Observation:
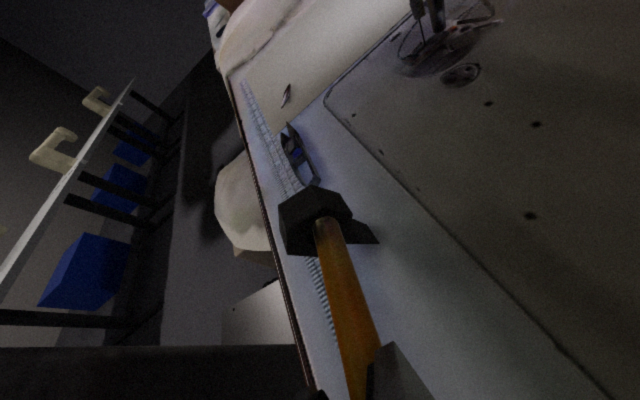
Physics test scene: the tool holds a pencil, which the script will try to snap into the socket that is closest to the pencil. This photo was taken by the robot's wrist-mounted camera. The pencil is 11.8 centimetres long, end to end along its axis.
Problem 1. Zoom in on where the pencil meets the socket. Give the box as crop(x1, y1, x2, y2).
crop(250, 170, 390, 310)
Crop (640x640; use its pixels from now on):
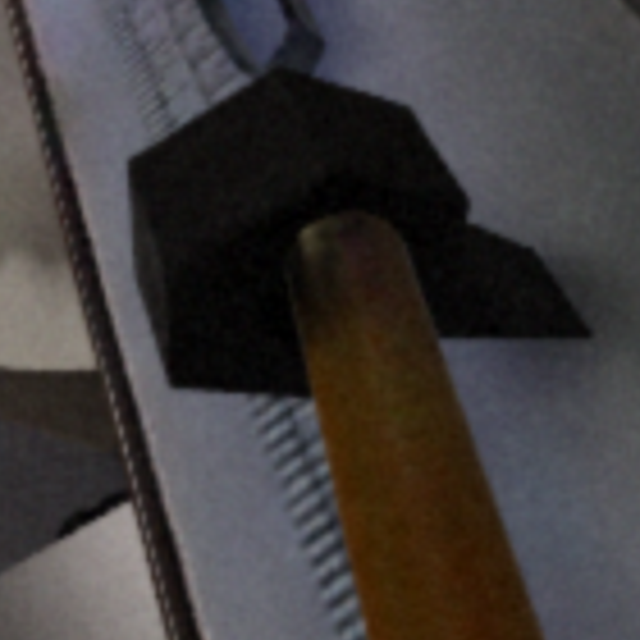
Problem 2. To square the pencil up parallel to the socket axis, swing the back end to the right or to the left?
right
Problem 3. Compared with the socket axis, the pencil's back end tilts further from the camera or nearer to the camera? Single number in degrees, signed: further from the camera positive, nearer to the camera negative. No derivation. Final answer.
-15.0
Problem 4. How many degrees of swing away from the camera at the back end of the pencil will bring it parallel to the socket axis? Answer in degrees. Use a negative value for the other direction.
15.0
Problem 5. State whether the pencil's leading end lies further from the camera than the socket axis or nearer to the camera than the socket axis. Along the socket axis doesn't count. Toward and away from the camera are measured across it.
nearer
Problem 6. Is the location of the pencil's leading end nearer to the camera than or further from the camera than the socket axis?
nearer
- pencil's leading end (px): (343, 253)
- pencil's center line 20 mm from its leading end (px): (387, 407)
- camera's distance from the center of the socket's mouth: 11.2 cm
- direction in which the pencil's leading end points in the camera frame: [-0.16, -0.52, 0.84]
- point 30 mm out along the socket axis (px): (441, 559)
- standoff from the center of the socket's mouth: 0.0041 m
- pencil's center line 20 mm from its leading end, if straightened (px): (431, 428)
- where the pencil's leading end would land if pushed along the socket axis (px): (327, 222)
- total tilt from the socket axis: 16.6 degrees
